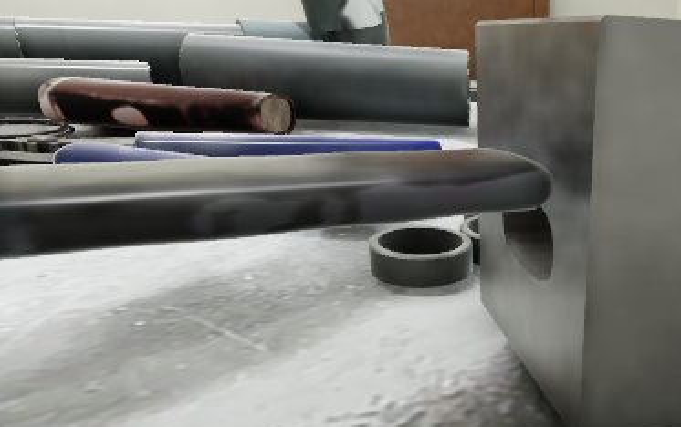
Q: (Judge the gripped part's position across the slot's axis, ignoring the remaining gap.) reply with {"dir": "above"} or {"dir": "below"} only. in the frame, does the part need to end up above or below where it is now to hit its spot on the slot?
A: {"dir": "below"}

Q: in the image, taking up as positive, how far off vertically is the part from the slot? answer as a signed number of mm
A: +8 mm

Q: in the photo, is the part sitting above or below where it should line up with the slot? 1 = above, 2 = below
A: 1

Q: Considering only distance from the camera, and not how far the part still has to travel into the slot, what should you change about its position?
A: Move it farther from the camera

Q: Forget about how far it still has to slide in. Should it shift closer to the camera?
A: No

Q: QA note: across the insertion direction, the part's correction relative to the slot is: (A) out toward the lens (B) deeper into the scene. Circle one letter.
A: B

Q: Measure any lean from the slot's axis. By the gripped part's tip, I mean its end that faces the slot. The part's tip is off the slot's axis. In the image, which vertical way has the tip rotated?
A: Up

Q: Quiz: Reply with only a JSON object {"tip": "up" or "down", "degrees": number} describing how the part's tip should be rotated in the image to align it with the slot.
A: {"tip": "down", "degrees": 2}

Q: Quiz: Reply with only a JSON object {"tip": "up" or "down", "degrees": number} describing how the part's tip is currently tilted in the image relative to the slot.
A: {"tip": "up", "degrees": 2}

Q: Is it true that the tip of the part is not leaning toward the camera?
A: Yes

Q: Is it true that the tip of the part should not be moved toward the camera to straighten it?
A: No

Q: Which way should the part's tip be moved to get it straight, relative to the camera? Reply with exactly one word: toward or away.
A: toward
